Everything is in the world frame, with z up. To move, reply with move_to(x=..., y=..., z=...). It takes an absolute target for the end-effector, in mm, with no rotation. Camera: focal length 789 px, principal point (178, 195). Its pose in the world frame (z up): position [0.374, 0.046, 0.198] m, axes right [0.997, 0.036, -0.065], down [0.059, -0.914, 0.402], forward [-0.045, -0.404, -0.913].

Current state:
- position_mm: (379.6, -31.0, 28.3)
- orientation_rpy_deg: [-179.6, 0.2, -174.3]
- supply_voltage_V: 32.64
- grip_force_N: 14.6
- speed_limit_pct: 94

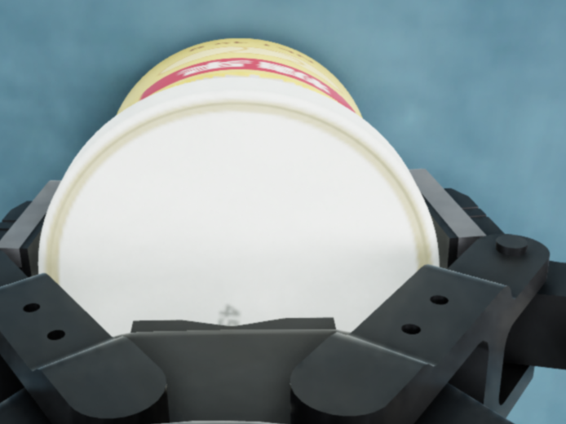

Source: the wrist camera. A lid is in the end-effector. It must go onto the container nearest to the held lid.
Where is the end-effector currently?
(379.6, -31.0, 28.3)
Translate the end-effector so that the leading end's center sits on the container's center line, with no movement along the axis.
move_to(x=380.4, y=-34.1, z=28.3)
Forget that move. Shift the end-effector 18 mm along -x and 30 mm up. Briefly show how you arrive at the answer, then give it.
Now at (379.6, -31.0, 28.3)
Move by (-18.0, 0.0, 30.0)
x: 379.6 - 18.0 = 361.6
y: -31.0 + 0.0 = -31.0
z: 28.3 + 30.0 = 58.3
Answer: move_to(x=361.6, y=-31.0, z=58.3)
